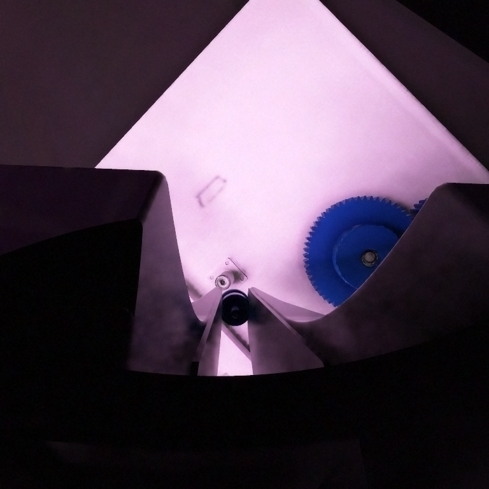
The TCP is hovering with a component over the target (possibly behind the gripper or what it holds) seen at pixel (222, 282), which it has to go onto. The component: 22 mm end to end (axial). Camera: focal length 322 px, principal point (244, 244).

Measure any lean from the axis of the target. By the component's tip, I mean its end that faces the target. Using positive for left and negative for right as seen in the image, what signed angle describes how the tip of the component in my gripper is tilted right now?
9.8°
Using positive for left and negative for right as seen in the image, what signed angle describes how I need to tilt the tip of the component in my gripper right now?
-9.8°
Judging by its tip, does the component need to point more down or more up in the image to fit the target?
up
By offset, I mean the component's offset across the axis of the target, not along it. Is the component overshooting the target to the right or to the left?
right
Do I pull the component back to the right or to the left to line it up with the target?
left
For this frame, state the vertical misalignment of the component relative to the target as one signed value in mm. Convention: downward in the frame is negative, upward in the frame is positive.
-4 mm
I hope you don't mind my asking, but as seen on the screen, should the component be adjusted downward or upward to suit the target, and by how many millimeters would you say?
Upward, 4 mm
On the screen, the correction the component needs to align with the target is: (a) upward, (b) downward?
(a) upward
